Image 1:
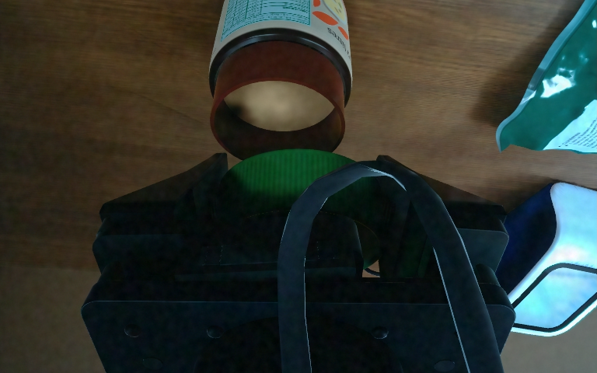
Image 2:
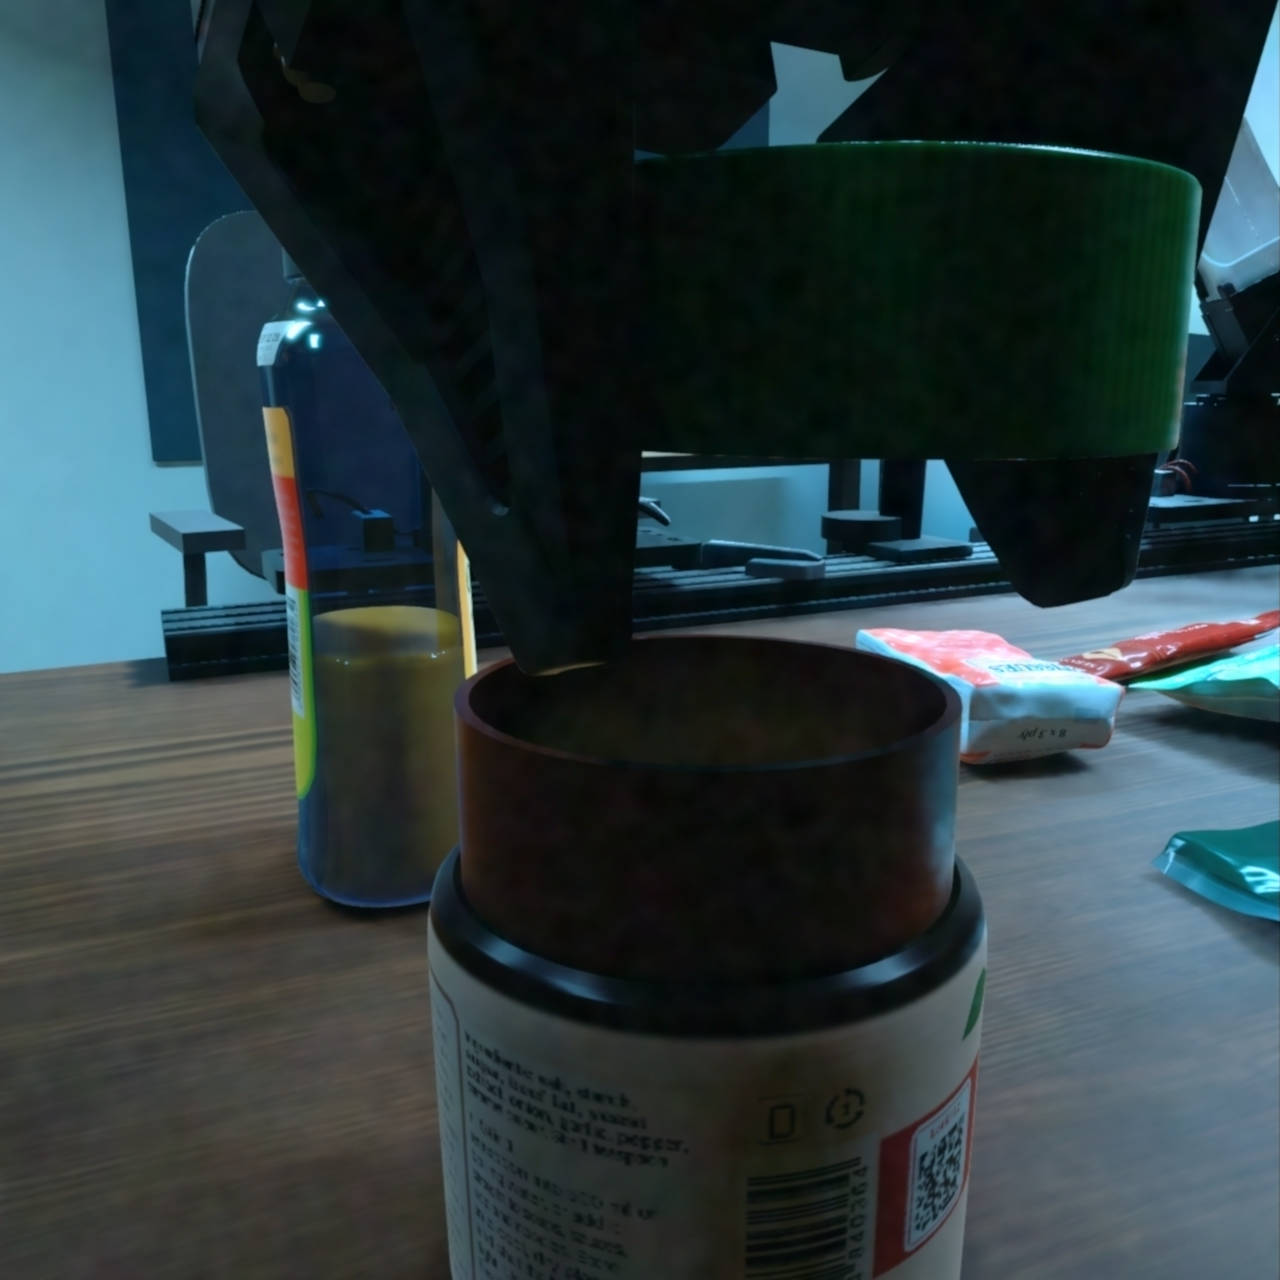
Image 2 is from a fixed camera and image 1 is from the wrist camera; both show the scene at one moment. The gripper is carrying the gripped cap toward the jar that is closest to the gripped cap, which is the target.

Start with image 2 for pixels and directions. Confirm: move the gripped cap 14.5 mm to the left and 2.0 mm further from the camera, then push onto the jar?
Yes. It's already straight, so go ahead.
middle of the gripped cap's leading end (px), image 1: (299, 198)
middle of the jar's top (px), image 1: (277, 128)
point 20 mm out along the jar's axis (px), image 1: (275, 165)
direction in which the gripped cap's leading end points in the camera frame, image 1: [0.02, -0.84, 0.55]
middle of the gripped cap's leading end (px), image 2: (836, 437)
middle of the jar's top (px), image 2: (704, 687)
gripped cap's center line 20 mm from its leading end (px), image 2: (845, 245)
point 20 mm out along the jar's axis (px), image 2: (704, 519)
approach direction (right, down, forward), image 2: [0.01, 0.97, 0.22]
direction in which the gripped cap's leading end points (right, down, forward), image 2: [-0.01, 0.97, 0.23]
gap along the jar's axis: 29.3 mm
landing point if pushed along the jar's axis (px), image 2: (828, 695)
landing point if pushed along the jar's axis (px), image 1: (301, 144)
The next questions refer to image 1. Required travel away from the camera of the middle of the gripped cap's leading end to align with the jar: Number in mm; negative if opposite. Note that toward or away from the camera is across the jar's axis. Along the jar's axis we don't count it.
-9.9
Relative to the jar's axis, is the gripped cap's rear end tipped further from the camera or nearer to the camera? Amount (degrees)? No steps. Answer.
further, 1 deg
